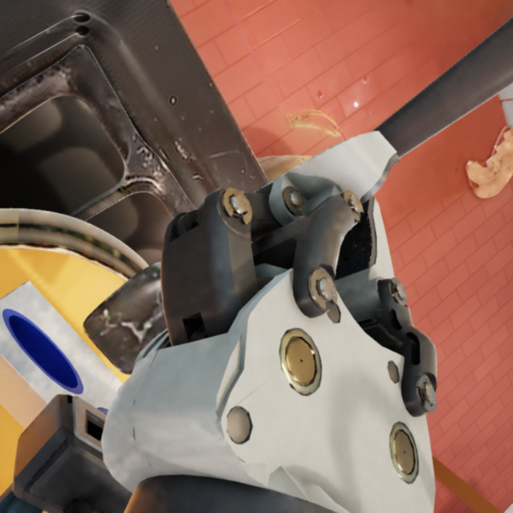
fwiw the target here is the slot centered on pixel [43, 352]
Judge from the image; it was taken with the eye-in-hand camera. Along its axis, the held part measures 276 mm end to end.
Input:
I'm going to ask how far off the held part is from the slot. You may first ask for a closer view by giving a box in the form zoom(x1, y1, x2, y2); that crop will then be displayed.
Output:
zoom(0, 223, 290, 513)
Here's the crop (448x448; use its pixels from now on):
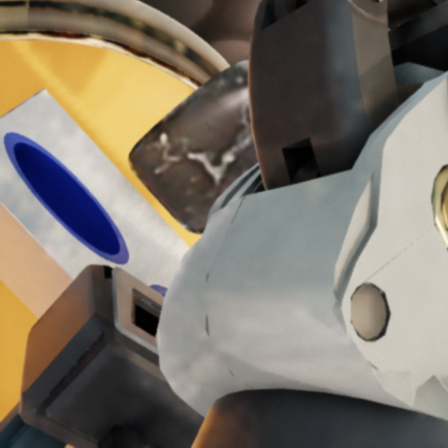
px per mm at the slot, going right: 3.5
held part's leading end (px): [157, 200]

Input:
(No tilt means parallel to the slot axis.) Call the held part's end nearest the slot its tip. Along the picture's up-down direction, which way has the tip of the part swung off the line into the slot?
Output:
Downward

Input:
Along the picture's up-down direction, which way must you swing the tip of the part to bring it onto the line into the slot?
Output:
Upward
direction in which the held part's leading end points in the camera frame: [-0.77, 0.55, 0.33]
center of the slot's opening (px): [67, 199]
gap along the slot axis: 5 mm
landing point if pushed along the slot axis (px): [151, 203]
